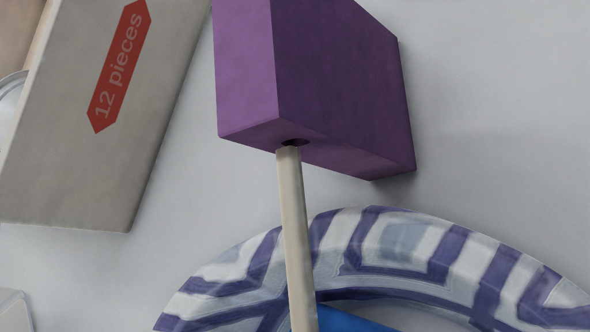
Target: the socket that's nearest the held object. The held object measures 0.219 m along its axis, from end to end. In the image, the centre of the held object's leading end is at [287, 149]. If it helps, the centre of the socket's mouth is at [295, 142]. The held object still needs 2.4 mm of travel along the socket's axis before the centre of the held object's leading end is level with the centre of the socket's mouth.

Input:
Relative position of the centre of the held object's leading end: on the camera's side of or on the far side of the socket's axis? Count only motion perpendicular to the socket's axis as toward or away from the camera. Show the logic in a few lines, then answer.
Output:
Leading end at [287, 149], socket at [295, 142]
Gap along the axis ≈ 2.4 mm
Pushed straight in, it lands at [286, 139]
Its miss has a component of 4.3 px towards the camera
Scale that way ≈ 1.31 px/mm
Offset = 4.3 / 1.31 = 3.3 mm
Answer: Camera's side
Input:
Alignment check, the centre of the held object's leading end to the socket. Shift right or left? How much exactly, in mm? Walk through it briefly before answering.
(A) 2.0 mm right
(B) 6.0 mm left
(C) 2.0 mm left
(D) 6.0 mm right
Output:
Leading end at [287, 149], socket at [295, 142]
Gap along the axis ≈ 2.4 mm
Pushed straight in, it lands at [286, 139]
Its miss has a component of 8.4 px left
Scale that way ≈ 4.3 px/mm
Offset = 8.4 / 4.3 = 2.0 mm
Answer: A
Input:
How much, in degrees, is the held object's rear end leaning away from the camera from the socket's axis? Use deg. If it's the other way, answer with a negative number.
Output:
-3
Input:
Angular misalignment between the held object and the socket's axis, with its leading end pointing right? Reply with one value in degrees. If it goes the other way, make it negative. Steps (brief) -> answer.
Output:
Leading end at [287, 149]
30 mm back along its center line: [300, 283]
If it were straight, that would be at [298, 283]
The difference has a component of 2.0 px right
At about 4.73 px/mm, that's 2.0 / 4.73 = 0.4 mm
Its rear end leans asin(0.4 / 30) = 1° that way, so its leading end points left
Answer: -1
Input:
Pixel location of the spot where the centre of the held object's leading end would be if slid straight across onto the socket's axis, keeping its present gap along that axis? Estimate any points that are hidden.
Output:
[296, 152]
